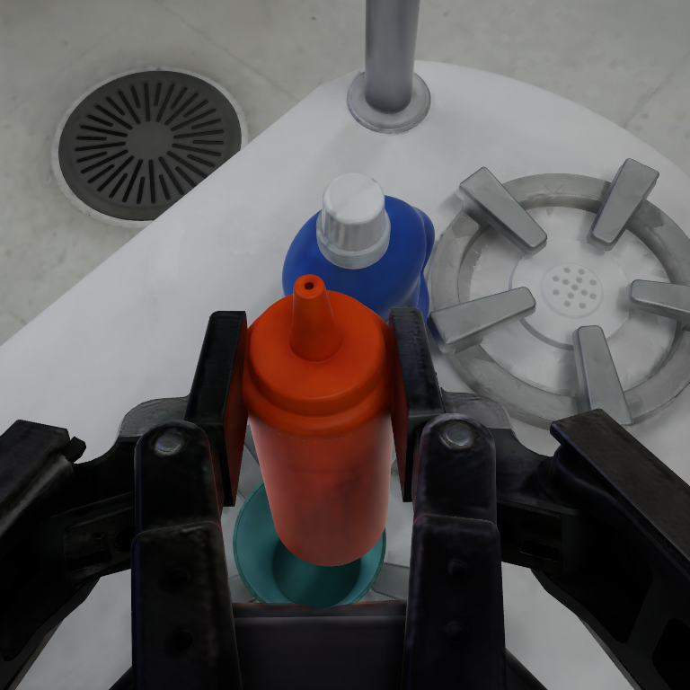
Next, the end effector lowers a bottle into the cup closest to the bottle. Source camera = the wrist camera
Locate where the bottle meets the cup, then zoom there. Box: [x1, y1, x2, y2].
[120, 200, 550, 630]
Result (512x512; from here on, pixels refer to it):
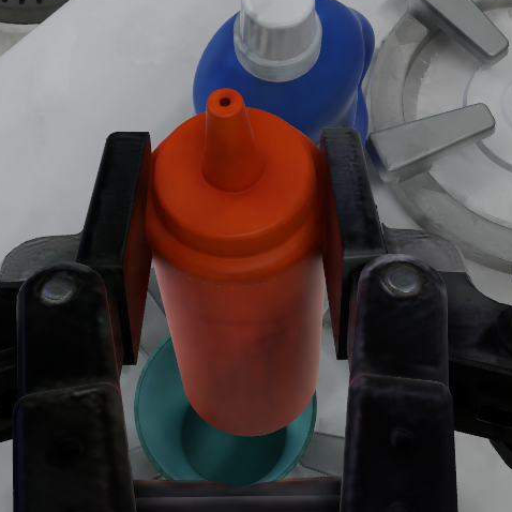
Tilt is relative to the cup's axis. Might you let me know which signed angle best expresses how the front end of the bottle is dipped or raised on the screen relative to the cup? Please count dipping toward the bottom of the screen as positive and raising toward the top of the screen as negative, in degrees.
+11°
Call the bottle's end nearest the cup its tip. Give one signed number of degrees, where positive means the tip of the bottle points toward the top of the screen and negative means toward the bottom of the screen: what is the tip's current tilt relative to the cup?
-11
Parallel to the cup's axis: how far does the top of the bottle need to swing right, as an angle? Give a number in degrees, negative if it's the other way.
1
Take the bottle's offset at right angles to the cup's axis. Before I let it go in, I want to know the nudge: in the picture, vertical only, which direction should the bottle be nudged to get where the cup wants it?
Down
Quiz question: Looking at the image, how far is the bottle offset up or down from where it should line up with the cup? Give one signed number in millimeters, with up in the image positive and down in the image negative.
+6.5 mm
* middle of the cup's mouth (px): (225, 403)
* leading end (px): (250, 369)
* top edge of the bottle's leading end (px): (251, 307)
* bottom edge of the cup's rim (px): (223, 495)
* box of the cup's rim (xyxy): [138, 317, 312, 495]
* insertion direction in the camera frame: [0.01, 0.39, 0.92]
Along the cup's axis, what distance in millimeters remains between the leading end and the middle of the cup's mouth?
Hard to tell from nearly end-on: roughly 5 to 31 mm. A look from the side would help.
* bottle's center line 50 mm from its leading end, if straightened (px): (244, 325)
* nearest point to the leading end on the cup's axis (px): (223, 395)
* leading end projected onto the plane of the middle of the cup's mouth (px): (251, 378)
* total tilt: 11°
